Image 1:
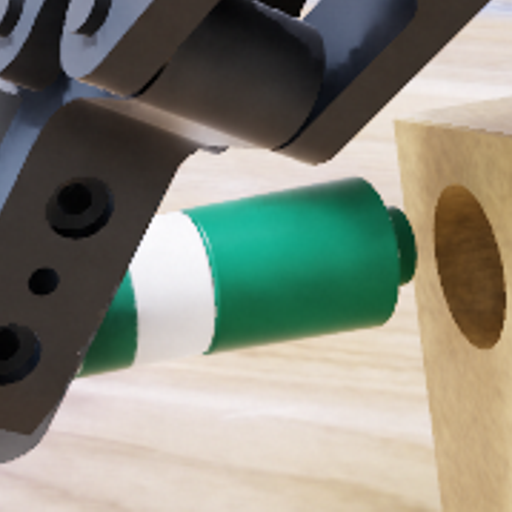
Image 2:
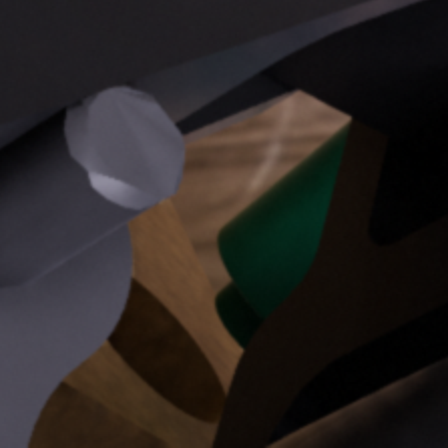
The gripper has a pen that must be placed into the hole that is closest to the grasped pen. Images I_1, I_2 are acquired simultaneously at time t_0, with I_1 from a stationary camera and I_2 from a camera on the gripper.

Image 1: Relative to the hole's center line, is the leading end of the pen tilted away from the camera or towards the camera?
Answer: away

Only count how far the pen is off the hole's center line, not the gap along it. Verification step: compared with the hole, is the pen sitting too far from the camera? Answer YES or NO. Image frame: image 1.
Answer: YES

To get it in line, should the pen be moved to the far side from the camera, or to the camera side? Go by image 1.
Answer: To the camera side, 3.8 mm.

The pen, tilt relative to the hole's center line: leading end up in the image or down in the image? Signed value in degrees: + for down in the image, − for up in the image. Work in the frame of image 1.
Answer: +1
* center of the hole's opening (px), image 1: [468, 266]
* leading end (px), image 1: [400, 245]
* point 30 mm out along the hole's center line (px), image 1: [233, 318]
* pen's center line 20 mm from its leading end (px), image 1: [248, 272]
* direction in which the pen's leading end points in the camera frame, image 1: [0.86, -0.12, 0.49]
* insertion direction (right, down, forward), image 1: [0.90, -0.15, 0.42]
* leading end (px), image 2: [250, 333]
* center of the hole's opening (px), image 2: [151, 337]
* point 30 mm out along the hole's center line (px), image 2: [400, 126]
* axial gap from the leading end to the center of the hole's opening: 0.67 cm
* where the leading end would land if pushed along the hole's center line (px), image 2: [194, 381]
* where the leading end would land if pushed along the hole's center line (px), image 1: [449, 234]
